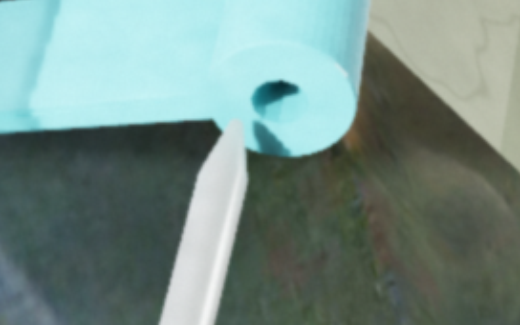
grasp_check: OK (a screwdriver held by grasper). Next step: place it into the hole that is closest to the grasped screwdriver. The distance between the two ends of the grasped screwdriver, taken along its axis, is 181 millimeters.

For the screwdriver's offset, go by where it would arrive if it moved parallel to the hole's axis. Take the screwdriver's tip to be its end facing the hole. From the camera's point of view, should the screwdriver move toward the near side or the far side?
Toward the near side.

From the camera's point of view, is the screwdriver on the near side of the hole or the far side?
The far side.

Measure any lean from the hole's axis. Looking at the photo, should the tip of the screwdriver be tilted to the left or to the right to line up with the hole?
To the left.

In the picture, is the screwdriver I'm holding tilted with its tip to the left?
No

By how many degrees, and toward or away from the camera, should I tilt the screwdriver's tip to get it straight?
9 degrees, away from the camera.

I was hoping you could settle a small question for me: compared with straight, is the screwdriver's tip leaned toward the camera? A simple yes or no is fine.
Yes

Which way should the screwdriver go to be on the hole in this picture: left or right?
right

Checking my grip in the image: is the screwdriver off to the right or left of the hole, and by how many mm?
Left, 4 mm
